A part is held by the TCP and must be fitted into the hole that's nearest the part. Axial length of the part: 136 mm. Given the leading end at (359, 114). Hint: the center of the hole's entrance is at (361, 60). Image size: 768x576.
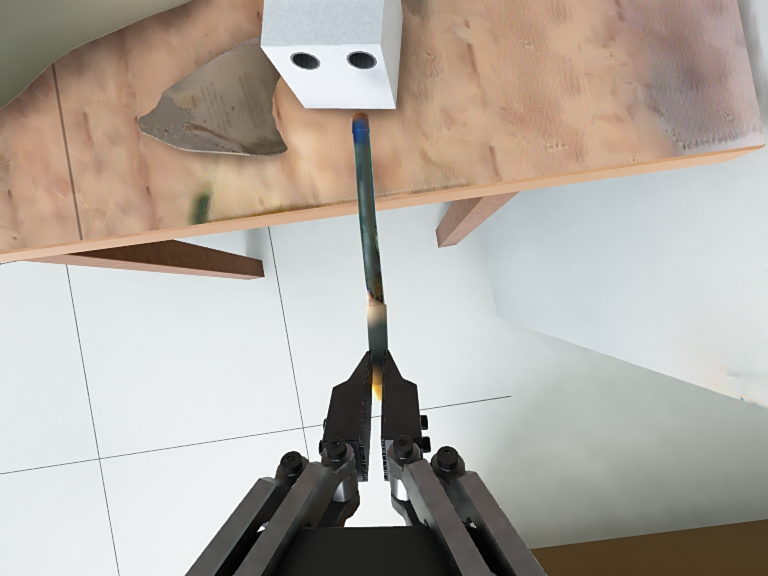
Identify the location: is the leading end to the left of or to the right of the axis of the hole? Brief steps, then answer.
Leading end at (359, 114), hole at (361, 60)
Gap along the axis ≈ 21.4 mm
Pushed straight in, it lands at (363, 69)
Its miss has a component of 2.4 px to the right
Scale that way ≈ 2.15 px/mm
Offset = 2.4 / 2.15 = 1.1 mm
Answer: Right
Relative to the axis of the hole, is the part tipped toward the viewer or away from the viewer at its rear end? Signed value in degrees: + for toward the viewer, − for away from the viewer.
2
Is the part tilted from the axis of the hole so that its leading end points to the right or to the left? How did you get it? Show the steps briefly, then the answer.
Leading end at (359, 114)
50 mm back along its center line: (367, 218)
If it were straight, that would be at (351, 218)
The difference has a component of 15.8 px to the right
At about 2.12 px/mm, that's 15.8 / 2.12 = 7.5 mm
Its rear end leans asin(7.5 / 50) = 9° that way, so its leading end points to the left
Answer: Left
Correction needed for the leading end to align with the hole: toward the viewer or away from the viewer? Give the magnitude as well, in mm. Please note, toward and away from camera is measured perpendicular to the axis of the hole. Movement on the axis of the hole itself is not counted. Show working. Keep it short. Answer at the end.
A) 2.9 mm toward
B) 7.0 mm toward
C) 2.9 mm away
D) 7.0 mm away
Leading end at (359, 114), hole at (361, 60)
Gap along the axis ≈ 21.4 mm
Pushed straight in, it lands at (363, 69)
Its miss has a component of 8.7 px away from the viewer
Scale that way ≈ 1.25 px/mm
Offset = 8.7 / 1.25 = 7.0 mm
Answer: B
